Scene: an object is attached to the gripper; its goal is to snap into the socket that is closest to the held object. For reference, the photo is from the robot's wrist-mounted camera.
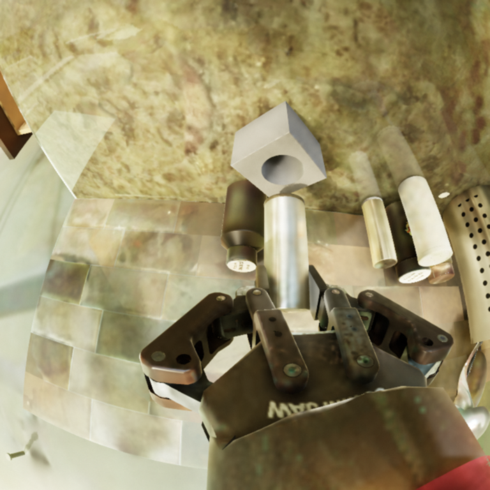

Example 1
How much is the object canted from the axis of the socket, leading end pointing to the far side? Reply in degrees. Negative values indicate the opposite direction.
-7
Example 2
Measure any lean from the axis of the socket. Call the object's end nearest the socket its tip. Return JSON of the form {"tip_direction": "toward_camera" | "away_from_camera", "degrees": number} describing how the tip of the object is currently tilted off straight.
{"tip_direction": "toward_camera", "degrees": 7}
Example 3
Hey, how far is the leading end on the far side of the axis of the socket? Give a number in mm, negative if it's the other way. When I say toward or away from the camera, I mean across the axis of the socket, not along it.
+15.0
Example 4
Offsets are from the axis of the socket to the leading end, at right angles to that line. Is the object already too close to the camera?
No
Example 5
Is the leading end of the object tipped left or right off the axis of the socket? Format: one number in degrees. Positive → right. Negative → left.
-1
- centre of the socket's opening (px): (282, 170)
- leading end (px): (284, 203)
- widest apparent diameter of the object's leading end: 41 px
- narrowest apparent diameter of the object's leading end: 21 px
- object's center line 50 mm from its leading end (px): (286, 267)
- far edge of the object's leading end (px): (284, 213)
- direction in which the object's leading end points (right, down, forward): [0.03, -0.93, 0.36]
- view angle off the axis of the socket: 45 degrees
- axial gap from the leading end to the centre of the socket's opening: 20.5 mm
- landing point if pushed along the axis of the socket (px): (283, 183)
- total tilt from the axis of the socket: 7 degrees
